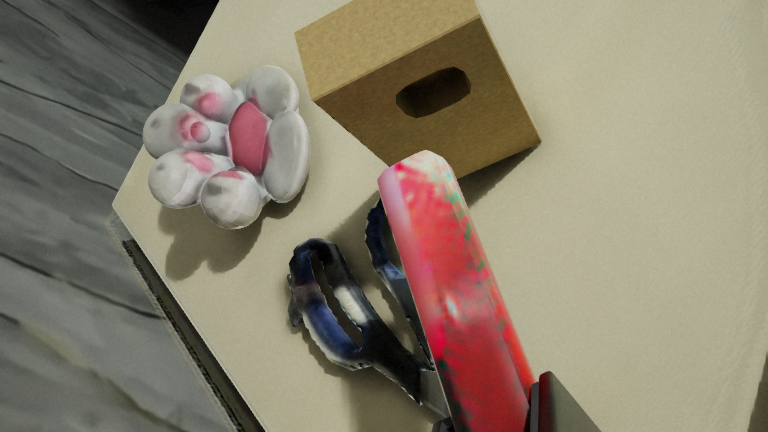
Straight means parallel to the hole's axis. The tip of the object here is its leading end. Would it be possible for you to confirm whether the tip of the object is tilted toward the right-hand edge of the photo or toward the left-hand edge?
It is tilted toward the left-hand edge.

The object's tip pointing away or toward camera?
away

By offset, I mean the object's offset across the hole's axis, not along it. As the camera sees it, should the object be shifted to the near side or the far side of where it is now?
the near side

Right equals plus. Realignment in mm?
13.6 mm
